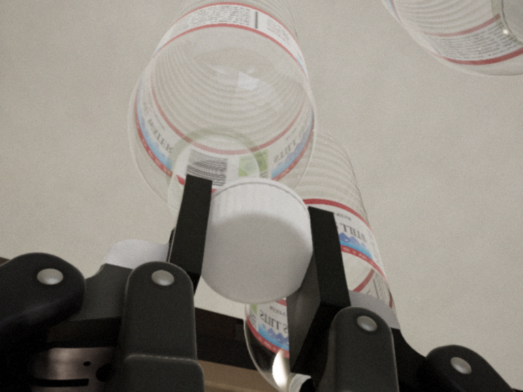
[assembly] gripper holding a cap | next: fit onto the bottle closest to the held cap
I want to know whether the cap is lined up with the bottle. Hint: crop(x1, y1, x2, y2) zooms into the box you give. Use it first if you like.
crop(70, 0, 370, 300)
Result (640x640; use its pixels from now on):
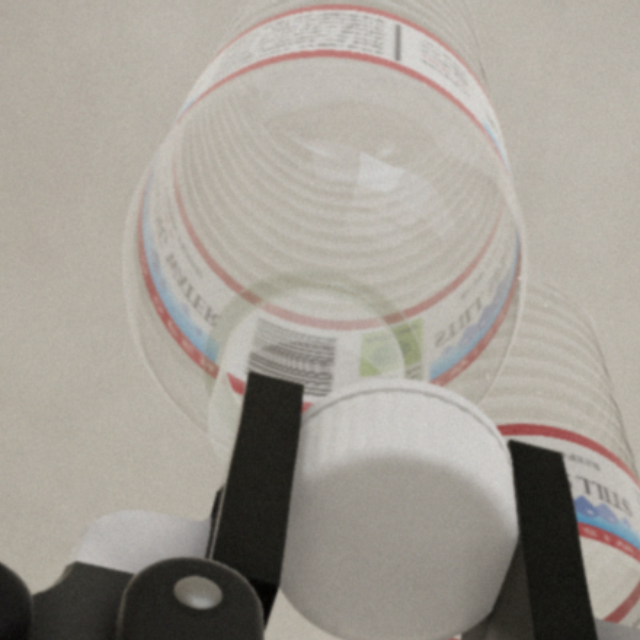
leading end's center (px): [394, 481]
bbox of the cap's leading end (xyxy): [275, 379, 512, 574]
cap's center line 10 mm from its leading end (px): [393, 531]
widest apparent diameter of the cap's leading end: 237 px
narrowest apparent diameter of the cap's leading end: 196 px
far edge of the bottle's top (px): [307, 468]
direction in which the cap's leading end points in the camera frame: [0.00, -0.51, 0.86]
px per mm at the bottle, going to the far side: 6.5
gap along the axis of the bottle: 0.0231 m
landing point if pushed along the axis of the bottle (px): [396, 388]
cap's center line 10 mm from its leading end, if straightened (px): [393, 530]
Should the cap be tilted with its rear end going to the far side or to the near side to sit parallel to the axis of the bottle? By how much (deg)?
0.3° to the near side
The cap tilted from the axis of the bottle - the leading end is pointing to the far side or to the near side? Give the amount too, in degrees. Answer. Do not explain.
0.3° to the near side
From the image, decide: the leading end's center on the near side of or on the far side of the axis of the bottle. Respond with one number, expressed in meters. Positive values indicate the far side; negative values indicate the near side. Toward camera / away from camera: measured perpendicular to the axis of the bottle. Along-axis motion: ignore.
0.0009
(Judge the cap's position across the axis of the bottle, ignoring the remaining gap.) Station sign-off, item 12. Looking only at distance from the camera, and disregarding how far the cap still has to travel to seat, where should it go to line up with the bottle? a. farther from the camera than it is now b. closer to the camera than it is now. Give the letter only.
b
